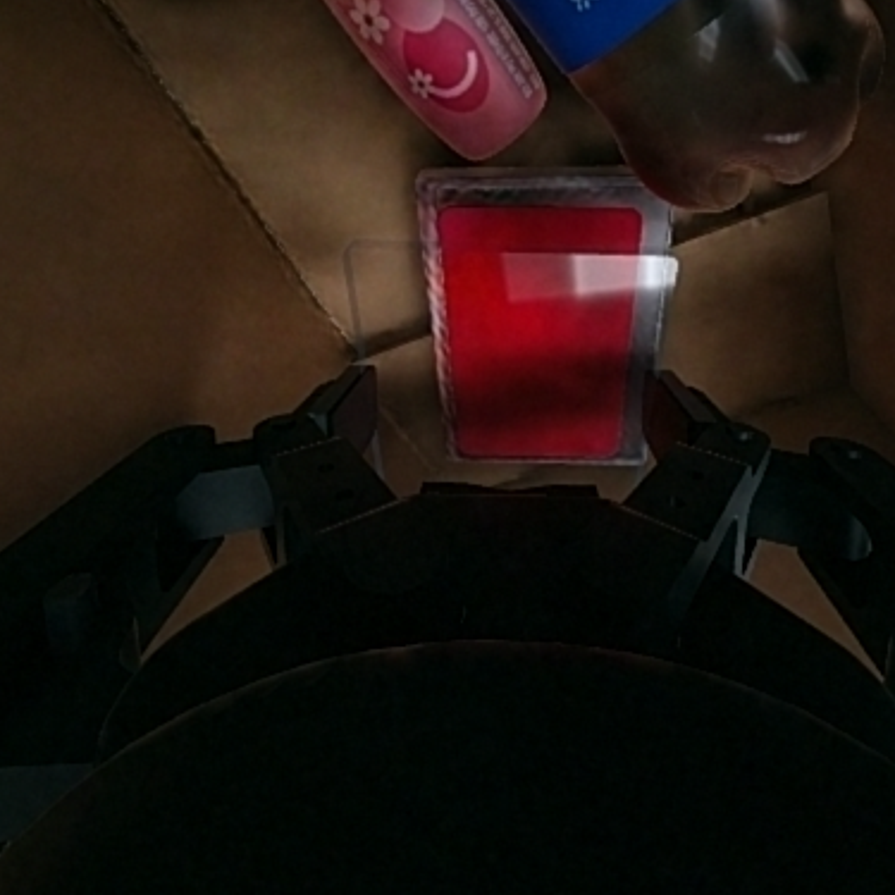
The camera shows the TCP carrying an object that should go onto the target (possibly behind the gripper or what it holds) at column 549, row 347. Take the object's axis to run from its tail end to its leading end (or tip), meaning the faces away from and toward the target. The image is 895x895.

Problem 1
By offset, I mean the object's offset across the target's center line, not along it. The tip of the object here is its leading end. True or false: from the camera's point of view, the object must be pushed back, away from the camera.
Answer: False

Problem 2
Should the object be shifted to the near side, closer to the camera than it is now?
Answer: Yes

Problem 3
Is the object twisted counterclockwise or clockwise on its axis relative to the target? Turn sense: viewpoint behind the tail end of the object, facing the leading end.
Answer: clockwise

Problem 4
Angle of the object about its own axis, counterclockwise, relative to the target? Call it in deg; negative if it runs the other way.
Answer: -2

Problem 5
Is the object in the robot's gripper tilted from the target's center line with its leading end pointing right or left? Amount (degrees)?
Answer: 0°

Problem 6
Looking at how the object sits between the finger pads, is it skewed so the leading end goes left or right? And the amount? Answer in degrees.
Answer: Unclear from this view: probably between 5° left and 27° right. I'd look again from closer, or from another side.

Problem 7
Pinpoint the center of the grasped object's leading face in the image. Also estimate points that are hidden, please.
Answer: (511, 429)

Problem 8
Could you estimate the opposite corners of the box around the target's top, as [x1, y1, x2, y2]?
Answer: [426, 185, 682, 462]

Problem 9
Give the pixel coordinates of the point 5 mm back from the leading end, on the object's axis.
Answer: (511, 442)

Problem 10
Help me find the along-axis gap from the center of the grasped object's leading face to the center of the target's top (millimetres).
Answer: 33.7

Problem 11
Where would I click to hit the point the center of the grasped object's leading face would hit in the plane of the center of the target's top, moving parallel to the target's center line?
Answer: (512, 361)

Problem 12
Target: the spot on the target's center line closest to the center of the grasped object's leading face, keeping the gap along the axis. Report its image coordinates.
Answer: (556, 414)
